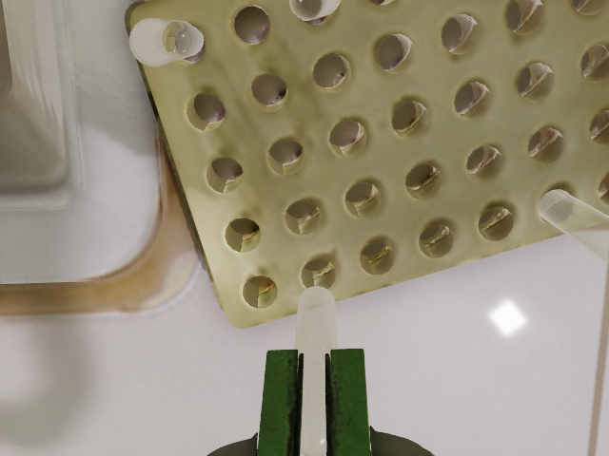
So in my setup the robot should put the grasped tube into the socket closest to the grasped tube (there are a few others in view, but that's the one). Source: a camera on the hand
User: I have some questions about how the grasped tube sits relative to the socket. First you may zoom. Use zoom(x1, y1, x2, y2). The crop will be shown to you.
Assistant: zoom(220, 220, 390, 390)
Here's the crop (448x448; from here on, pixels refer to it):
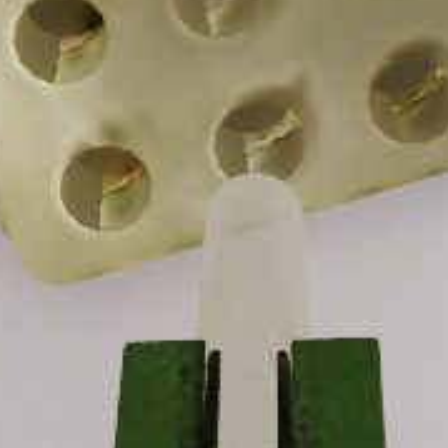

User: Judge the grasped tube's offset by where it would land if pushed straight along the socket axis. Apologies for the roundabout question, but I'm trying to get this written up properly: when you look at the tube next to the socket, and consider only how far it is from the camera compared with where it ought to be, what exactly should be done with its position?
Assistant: Move it farther from the camera

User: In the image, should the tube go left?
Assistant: No

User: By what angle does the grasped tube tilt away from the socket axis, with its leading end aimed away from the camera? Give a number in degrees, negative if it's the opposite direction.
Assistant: 0

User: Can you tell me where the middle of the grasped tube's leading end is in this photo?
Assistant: (254, 217)

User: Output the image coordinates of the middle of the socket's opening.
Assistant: (259, 144)

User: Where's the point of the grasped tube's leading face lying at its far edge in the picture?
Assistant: (262, 261)

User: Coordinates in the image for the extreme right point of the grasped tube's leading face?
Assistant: (303, 209)

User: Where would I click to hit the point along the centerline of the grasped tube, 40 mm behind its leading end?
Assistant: (251, 387)

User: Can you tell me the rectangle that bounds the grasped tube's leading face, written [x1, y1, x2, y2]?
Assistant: [206, 171, 302, 261]

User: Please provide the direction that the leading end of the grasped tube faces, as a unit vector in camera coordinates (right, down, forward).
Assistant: [0.02, -0.30, 0.95]

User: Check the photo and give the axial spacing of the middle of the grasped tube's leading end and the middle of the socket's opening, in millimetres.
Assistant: 28.2 mm

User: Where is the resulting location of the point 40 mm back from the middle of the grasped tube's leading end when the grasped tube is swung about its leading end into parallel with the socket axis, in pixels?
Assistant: (281, 381)

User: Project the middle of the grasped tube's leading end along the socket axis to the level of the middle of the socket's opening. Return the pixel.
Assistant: (240, 133)
